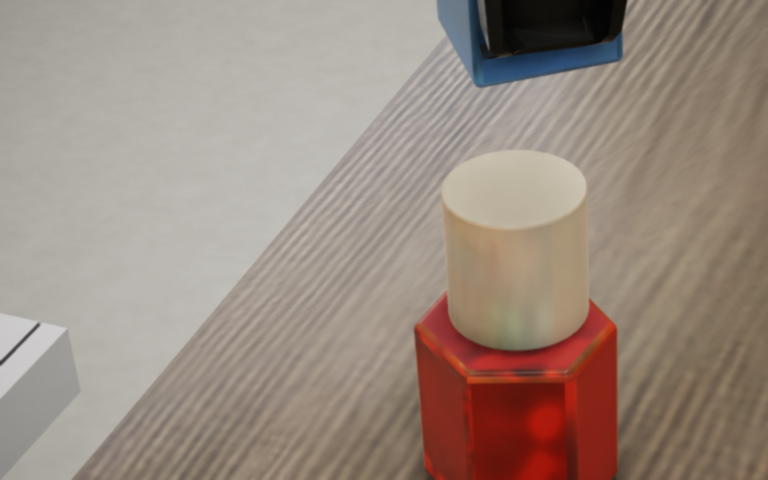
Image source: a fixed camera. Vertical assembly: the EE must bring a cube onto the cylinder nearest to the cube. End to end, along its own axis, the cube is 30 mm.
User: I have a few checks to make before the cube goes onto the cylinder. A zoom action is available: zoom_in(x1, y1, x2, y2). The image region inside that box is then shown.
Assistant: zoom_in(378, 0, 768, 390)
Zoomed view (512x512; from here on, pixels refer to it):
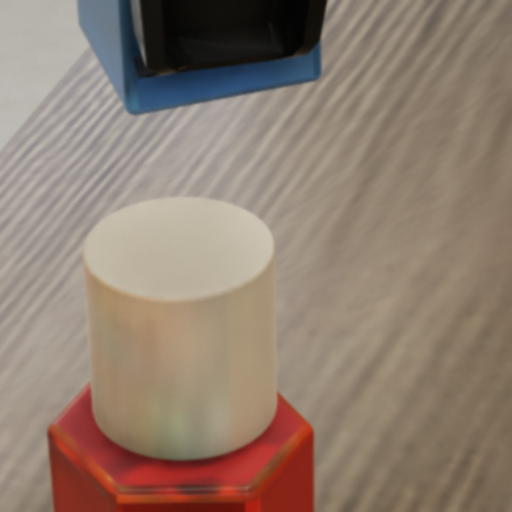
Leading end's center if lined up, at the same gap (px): (170,64)
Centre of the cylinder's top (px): (178,244)

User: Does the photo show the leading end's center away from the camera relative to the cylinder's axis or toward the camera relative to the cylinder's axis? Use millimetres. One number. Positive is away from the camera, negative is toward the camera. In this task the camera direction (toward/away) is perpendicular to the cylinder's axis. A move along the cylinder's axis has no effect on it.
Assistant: 3

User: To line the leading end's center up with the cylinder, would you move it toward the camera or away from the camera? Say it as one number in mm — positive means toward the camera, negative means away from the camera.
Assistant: 3
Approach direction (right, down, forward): [0.07, 0.83, 0.56]
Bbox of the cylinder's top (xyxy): [82, 194, 274, 298]
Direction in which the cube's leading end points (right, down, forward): [0.09, 0.82, 0.56]

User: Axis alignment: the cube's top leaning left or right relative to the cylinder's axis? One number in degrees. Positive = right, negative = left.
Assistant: -1
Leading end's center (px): (197,53)
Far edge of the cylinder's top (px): (176,194)

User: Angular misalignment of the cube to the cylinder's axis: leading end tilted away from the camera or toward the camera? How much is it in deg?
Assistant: Away, 1 degree

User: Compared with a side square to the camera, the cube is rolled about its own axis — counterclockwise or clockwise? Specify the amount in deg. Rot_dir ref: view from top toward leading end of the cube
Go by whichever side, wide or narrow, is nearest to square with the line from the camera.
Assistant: Counterclockwise, 15 degrees
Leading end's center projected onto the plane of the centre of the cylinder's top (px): (204,233)
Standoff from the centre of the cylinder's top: 30 mm
